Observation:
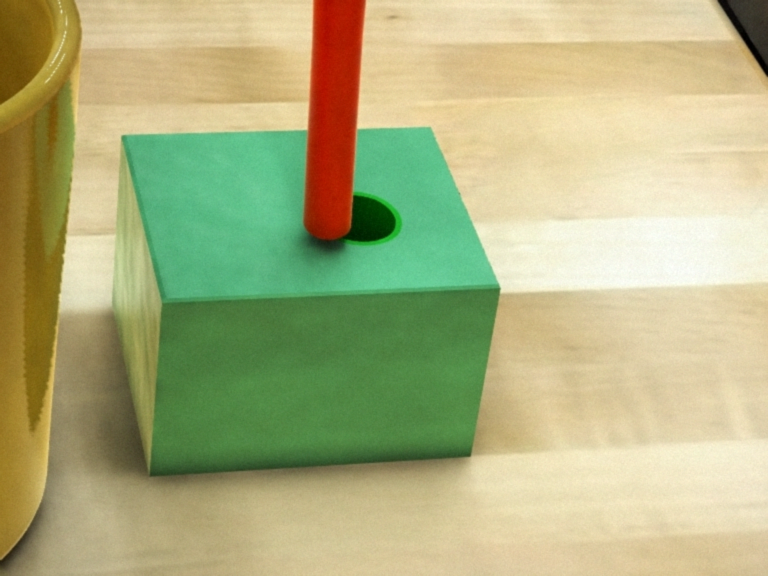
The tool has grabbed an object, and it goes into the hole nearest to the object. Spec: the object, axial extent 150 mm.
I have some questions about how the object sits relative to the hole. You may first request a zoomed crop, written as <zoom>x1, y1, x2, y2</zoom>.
<zoom>150, 50, 430, 330</zoom>
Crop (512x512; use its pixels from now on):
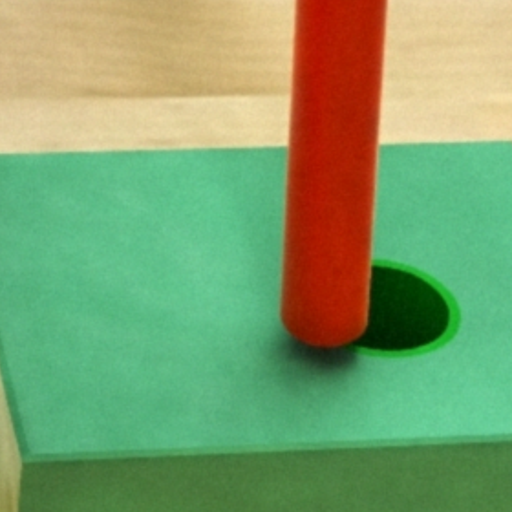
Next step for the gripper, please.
Tilt the object's top 3° to the right and 6° away from the viewer, pivoting on its lower end. Shift the object 6 mm to the right and 8 mm away from the viewer. Then guide it straight in.
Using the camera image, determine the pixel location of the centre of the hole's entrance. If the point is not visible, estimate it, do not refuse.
(379, 307)
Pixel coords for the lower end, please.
(323, 315)
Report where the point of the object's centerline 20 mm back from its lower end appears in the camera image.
(331, 165)
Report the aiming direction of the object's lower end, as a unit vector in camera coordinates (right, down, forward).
[-0.06, 0.74, 0.67]
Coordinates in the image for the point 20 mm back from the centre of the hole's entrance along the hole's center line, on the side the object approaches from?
(400, 148)
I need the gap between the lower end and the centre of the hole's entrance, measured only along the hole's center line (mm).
3
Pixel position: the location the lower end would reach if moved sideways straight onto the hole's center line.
(382, 281)
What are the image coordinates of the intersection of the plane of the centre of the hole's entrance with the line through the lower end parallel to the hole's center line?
(320, 342)
